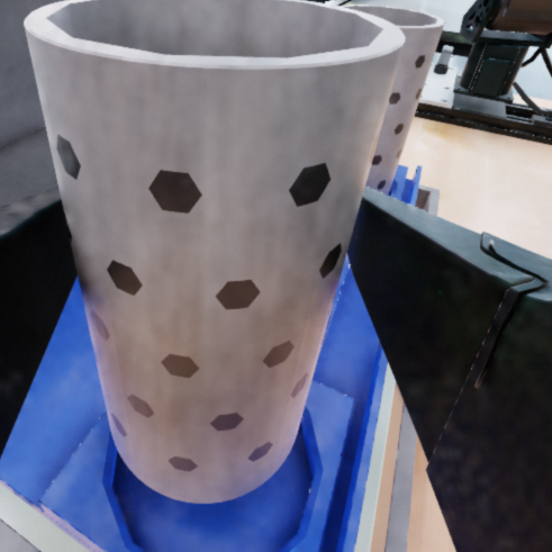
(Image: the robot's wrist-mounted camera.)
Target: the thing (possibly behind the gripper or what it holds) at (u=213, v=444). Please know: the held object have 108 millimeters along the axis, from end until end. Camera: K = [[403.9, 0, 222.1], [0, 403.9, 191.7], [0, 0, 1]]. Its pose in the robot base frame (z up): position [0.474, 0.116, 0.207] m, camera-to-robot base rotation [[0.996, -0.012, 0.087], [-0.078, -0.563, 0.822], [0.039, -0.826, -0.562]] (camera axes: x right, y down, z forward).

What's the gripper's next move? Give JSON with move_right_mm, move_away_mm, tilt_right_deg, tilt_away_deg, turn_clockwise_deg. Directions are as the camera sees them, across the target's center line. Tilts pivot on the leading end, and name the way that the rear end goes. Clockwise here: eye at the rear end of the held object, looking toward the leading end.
{"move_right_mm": 3.1, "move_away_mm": -7.6, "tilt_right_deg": 0, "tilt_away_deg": -1, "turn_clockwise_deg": 0}
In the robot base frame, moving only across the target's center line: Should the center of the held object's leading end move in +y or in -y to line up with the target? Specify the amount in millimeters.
-y, 8 mm
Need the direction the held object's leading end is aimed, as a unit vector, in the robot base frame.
[0.00, -0.02, -1.00]
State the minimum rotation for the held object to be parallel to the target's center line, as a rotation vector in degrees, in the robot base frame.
[1, 0, 0]
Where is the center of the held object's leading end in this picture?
(205, 392)
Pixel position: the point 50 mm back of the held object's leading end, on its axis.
(209, 274)
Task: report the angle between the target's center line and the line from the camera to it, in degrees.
24°
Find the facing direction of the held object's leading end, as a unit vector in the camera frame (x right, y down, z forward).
[-0.04, 0.84, 0.54]
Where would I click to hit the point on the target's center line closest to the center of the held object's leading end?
(215, 417)
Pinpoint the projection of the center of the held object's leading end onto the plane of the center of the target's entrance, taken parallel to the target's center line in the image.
(205, 419)
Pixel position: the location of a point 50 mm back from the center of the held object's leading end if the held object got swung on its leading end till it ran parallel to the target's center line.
(209, 277)
